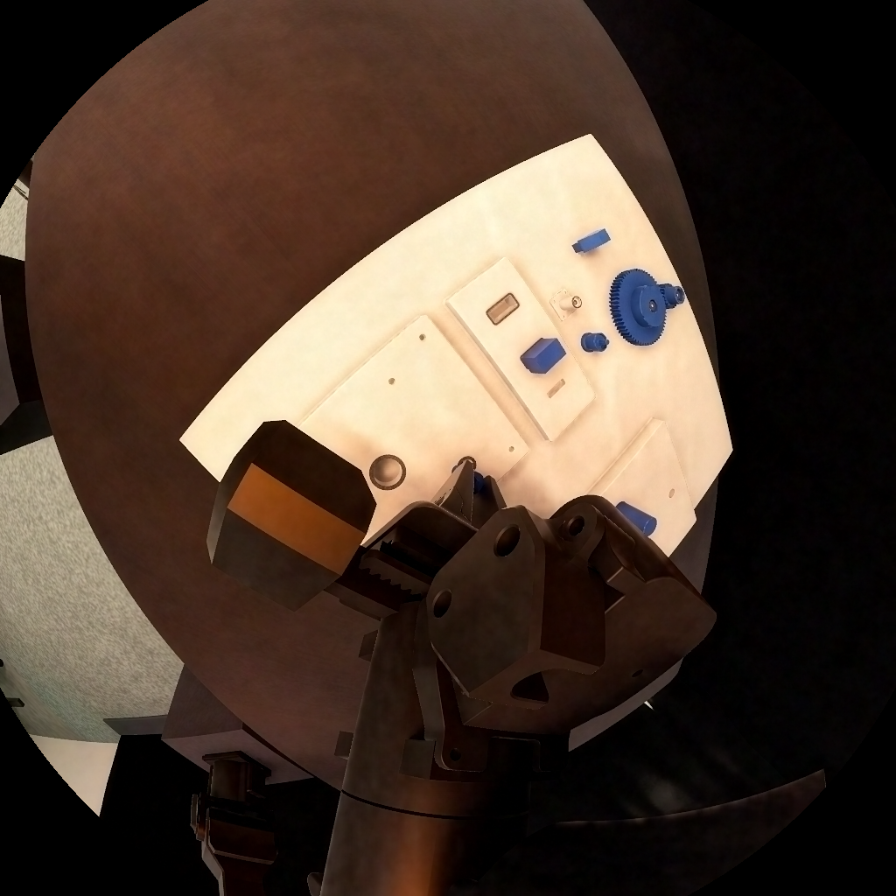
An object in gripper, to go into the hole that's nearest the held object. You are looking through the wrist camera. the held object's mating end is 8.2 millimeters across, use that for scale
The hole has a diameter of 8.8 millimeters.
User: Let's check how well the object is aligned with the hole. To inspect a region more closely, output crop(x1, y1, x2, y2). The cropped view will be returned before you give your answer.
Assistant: crop(400, 420, 500, 520)
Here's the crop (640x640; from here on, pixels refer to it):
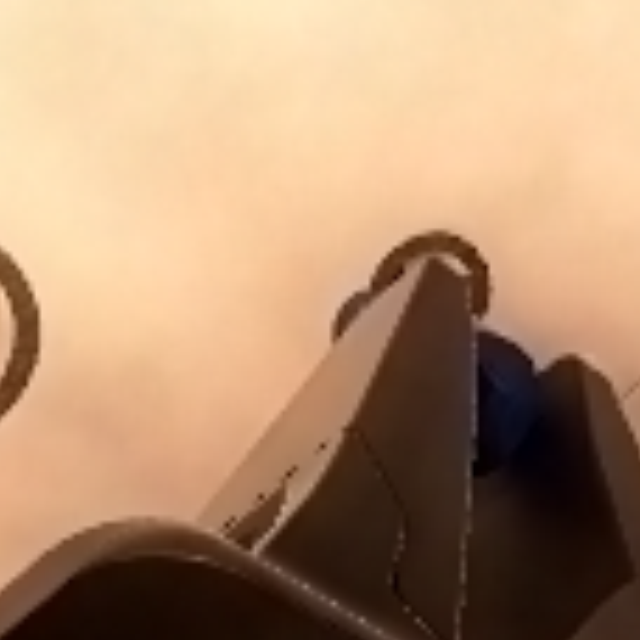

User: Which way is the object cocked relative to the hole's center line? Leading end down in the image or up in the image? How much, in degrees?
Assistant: Unclear from this view: probably between 10° up and 25° down. A closer look or another angle would help.

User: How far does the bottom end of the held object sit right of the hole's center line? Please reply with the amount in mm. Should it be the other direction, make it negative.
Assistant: -7.3

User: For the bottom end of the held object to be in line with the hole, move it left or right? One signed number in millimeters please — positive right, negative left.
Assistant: 7.3

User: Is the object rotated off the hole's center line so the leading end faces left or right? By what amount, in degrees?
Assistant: Hard to tell from this view: probably between 3° left and 32° right. A closer look or another angle would help.

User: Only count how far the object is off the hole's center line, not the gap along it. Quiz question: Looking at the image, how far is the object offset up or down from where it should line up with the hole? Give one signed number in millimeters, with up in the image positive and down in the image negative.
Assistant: -1.4 mm

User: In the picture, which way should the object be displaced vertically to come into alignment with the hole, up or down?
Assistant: Up
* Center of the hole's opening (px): [430, 295]
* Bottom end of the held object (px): [372, 328]
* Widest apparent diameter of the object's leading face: 88 px
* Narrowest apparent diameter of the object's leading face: 79 px
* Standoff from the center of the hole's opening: 4.0 mm
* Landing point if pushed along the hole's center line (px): [358, 316]
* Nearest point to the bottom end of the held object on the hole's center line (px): [445, 307]
